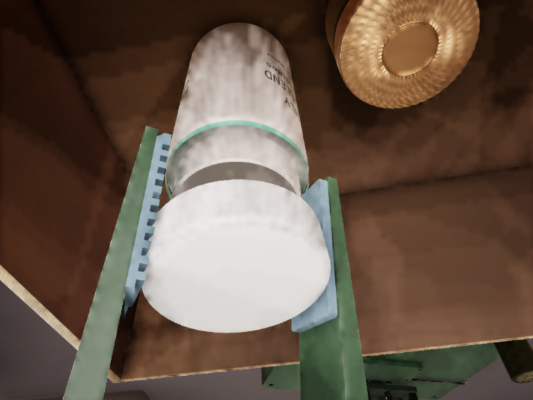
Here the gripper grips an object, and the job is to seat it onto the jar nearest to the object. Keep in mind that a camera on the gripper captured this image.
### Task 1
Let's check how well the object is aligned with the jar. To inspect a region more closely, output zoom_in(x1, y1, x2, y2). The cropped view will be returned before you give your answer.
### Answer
zoom_in(90, 100, 380, 390)
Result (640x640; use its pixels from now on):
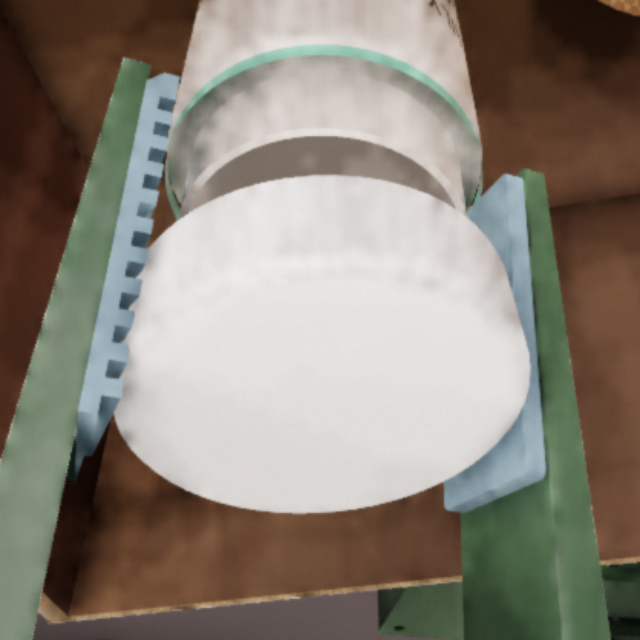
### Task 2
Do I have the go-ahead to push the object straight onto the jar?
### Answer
No. Swing the object's back end 4 degrees to the left, pivoting on its leading end. Shift the object 1.9 mm further from the camera. Then push it straight on.
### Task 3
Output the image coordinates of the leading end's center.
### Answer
[320, 314]
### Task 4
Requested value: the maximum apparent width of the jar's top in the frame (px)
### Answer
292 px
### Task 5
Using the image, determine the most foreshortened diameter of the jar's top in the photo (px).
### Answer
208 px
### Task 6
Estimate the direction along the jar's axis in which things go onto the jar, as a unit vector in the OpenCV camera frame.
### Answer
[-0.04, -0.68, 0.73]
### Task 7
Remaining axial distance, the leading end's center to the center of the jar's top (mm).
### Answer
15.3 mm
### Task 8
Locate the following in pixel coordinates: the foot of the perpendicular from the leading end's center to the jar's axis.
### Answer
[323, 323]
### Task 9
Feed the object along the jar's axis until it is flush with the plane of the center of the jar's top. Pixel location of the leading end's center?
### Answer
[322, 234]
